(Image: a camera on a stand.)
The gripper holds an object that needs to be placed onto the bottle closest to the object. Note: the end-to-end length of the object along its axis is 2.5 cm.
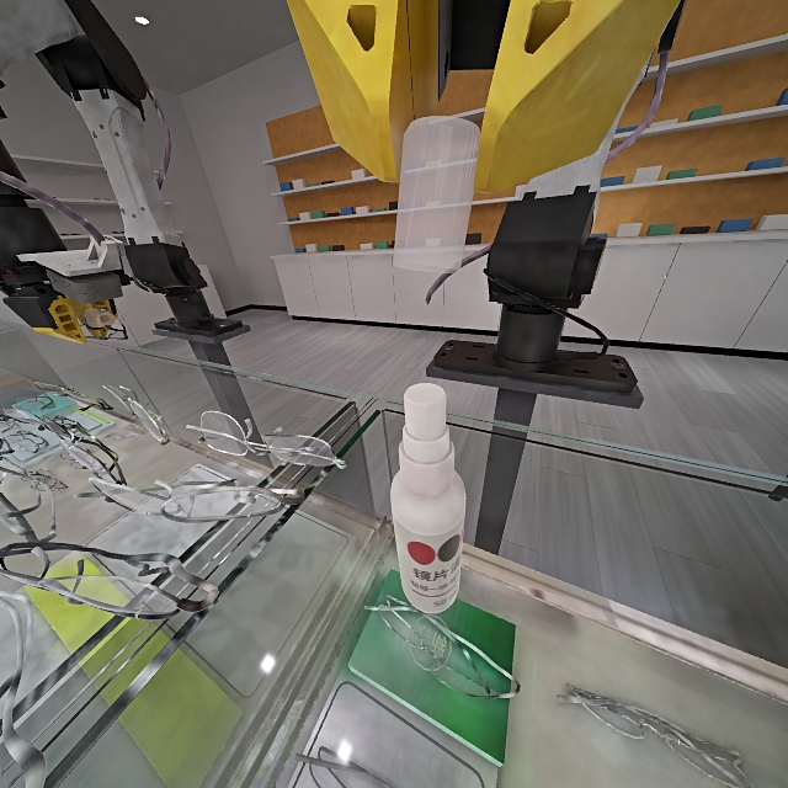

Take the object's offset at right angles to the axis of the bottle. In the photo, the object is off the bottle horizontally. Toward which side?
The right side
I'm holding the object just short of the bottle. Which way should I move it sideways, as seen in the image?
Left.
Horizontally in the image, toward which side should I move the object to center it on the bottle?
The left.
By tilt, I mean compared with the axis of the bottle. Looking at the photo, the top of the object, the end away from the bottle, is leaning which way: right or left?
right
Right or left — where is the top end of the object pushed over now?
It is pushed over to the right.
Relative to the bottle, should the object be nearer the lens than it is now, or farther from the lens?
Nearer
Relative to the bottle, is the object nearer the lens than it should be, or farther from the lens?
Farther
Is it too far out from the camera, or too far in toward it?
Too far out from the camera, 3.6 mm.
